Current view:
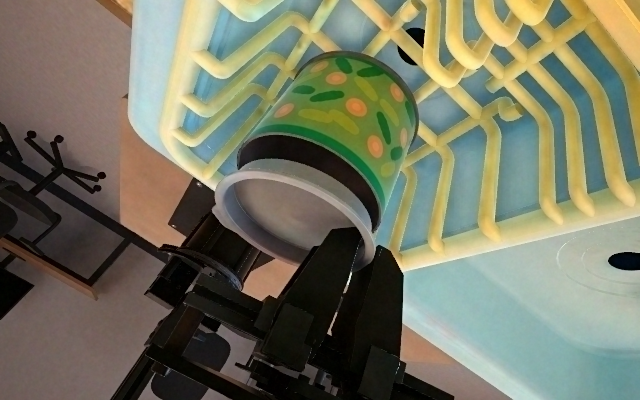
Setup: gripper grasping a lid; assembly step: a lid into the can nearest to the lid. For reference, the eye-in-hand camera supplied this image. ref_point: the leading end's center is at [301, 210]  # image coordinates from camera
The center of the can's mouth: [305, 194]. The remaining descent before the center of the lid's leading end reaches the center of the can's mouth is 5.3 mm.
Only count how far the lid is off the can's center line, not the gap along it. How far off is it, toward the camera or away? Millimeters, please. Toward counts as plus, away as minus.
-3.8 mm

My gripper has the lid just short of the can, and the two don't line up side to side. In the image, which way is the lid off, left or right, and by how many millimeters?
Right, 1.5 mm

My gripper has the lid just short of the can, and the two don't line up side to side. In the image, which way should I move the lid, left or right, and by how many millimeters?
Left, 1.5 mm

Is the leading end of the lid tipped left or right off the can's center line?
Left
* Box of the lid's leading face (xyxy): [235, 158, 371, 250]
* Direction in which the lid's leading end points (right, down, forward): [0.33, -0.76, 0.56]
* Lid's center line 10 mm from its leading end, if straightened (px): [290, 229]
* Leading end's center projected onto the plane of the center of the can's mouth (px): [306, 201]
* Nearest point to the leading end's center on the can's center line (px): [300, 204]
